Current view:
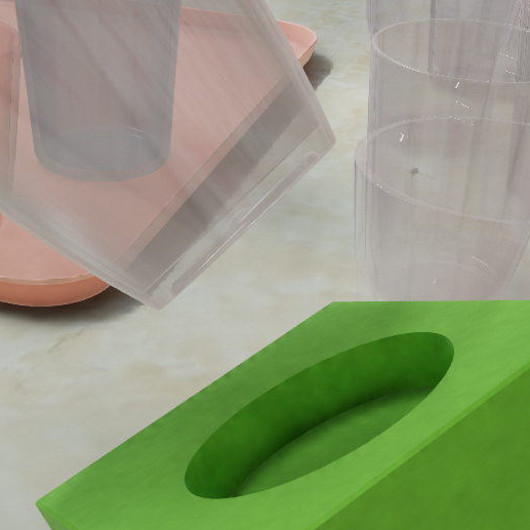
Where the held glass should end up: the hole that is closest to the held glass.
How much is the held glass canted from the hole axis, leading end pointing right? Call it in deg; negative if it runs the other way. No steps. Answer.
15

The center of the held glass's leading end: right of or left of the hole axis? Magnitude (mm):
Right, 5.2 mm

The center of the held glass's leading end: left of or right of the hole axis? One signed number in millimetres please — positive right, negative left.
5.2

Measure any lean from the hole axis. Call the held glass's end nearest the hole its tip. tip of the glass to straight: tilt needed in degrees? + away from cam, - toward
+8°

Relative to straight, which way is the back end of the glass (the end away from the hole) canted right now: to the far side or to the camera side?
Far side

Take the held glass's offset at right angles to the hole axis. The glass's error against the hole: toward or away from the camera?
Away

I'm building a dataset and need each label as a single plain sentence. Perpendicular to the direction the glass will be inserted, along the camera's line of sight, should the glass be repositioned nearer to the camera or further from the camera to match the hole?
It should be repositioned nearer to the camera.

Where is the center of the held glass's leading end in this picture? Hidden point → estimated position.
(247, 227)

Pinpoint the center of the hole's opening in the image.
(315, 410)

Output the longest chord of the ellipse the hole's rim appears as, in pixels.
302 px

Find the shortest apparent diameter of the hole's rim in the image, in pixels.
95 px

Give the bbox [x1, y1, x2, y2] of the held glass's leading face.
[157, 140, 339, 313]

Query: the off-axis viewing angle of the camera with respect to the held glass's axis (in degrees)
89°

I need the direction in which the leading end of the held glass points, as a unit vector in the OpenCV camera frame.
[0.69, 0.72, 0.13]

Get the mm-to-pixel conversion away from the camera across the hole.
1.6

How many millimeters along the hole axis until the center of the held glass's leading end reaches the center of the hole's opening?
35.1 mm

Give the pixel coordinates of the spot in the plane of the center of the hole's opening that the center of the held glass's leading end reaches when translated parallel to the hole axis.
(329, 380)
